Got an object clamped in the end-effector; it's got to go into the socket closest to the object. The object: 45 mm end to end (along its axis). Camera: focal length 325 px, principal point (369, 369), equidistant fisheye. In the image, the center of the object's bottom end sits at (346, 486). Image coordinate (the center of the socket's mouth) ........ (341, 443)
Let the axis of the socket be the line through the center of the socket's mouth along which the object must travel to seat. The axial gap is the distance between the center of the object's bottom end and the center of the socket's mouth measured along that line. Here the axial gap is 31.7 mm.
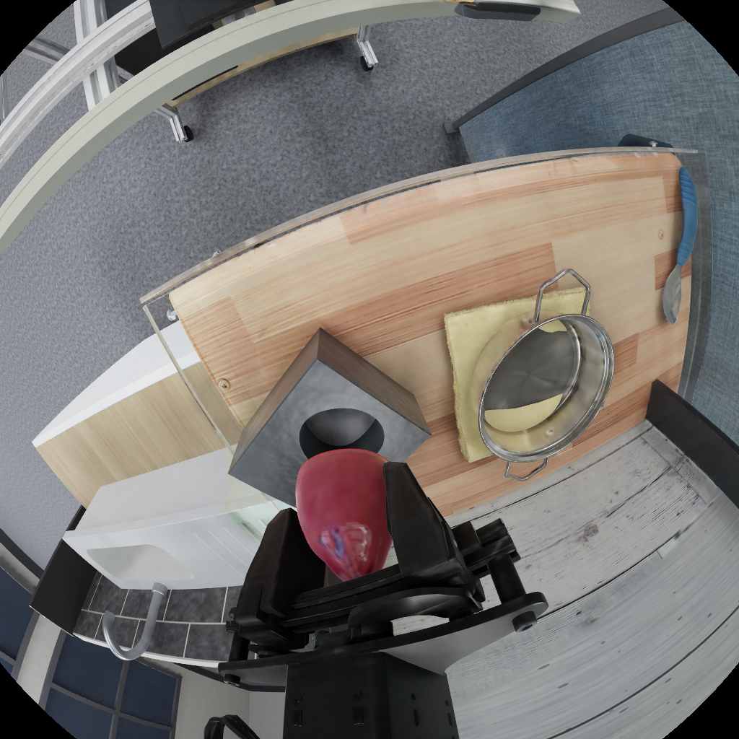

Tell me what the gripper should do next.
Shift the object 0.8 mm left and 2.3 mm farther from the camera. Then guide it straight in.

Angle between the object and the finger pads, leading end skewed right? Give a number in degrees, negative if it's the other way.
0
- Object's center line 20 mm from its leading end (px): (349, 524)
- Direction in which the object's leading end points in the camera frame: [-0.11, -0.45, 0.88]
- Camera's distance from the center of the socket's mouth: 16.4 cm
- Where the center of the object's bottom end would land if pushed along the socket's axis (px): (342, 440)
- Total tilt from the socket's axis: 1 degree
